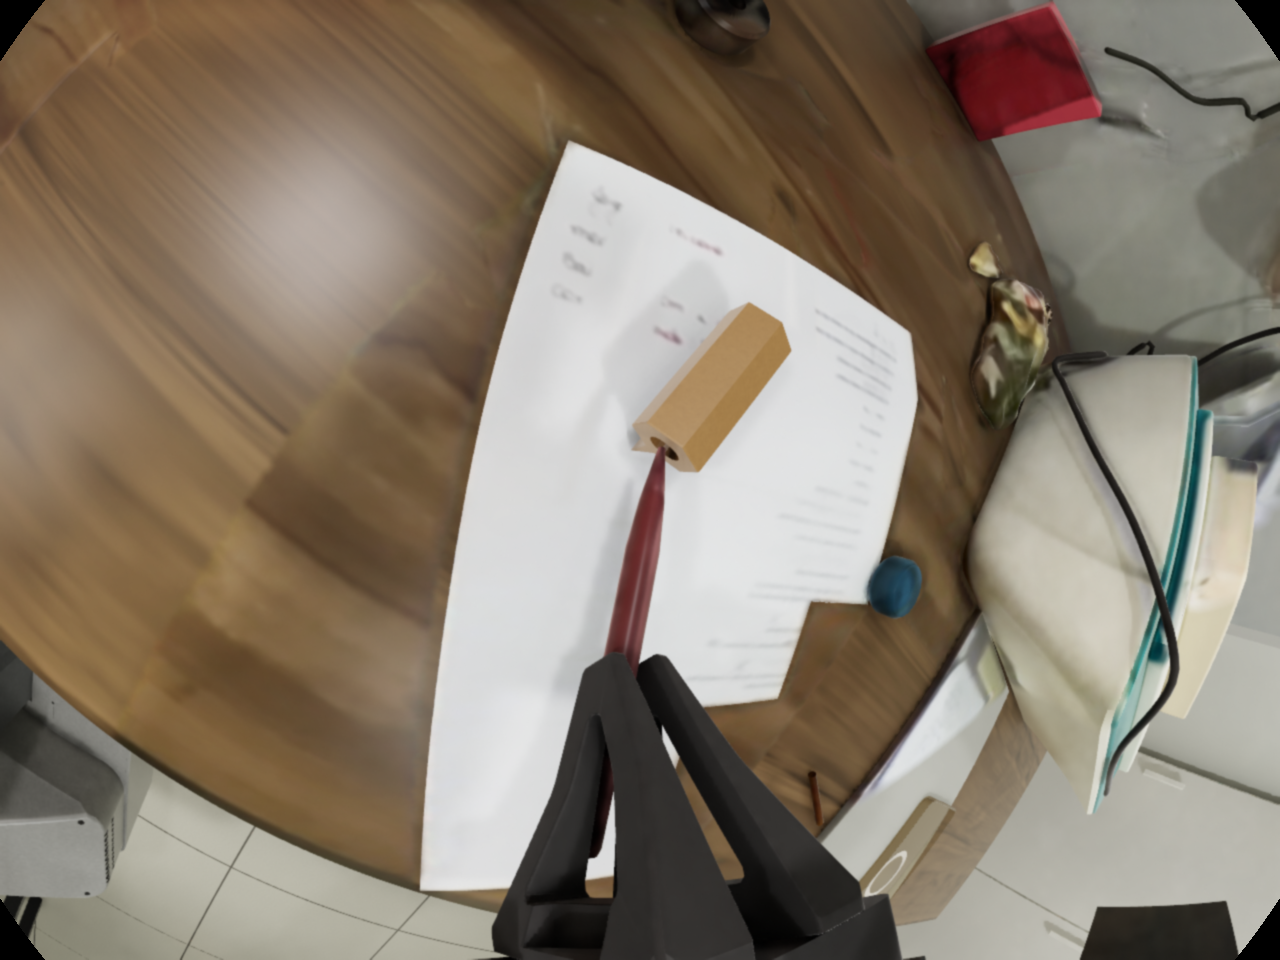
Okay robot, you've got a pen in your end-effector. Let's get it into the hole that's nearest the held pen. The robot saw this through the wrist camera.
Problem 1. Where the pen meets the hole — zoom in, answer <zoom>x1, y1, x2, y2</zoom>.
<zoom>540, 370, 700, 530</zoom>
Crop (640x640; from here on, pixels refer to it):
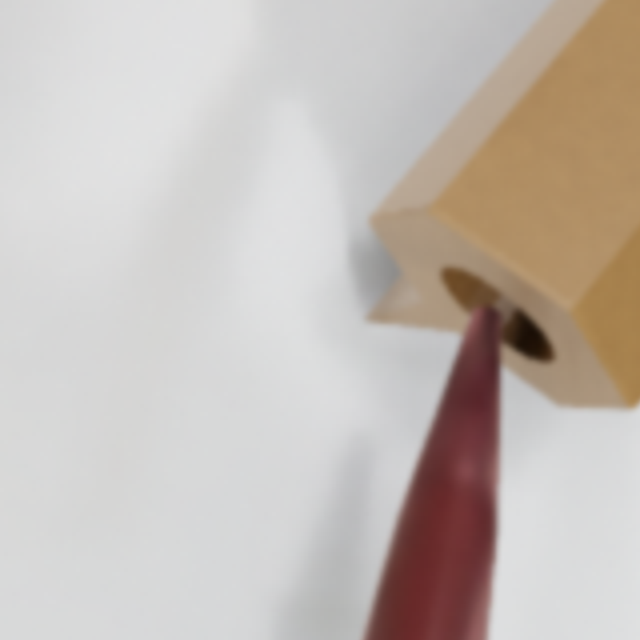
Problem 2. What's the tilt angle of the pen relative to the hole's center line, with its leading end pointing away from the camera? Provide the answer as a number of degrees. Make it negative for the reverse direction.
6
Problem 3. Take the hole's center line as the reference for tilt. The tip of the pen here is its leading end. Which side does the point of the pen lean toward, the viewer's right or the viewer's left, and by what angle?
The viewer's left, 27°
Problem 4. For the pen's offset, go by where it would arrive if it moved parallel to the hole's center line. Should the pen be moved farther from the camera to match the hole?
Yes
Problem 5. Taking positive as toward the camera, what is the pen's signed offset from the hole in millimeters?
+6.0 mm
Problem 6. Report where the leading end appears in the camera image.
[488, 304]
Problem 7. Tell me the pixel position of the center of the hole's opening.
[497, 315]
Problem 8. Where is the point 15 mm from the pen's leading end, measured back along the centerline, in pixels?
[450, 509]
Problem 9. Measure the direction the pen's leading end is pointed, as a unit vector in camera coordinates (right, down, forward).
[0.19, -0.94, 0.27]
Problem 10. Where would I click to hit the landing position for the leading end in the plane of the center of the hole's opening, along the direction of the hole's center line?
[502, 288]
